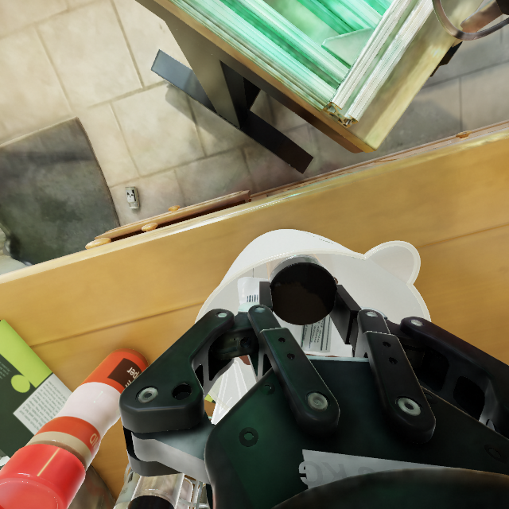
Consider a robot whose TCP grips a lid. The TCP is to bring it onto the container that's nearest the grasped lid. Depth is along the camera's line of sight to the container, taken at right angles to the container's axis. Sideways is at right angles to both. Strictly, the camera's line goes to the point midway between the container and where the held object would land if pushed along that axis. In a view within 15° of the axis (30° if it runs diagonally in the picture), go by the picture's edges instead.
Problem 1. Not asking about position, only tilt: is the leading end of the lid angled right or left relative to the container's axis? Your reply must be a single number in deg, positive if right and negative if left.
0.2

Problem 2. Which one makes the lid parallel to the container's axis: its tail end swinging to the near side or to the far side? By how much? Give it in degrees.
far side, 1.3°
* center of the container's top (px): (299, 284)
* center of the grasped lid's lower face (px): (299, 287)
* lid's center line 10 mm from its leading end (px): (302, 294)
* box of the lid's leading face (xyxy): [267, 256, 332, 316]
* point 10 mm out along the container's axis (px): (302, 290)
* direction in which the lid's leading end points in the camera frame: [0.02, -0.28, 0.96]
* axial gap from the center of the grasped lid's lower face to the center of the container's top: 4.0 mm
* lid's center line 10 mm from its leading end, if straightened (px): (302, 294)
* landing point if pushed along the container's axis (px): (298, 285)
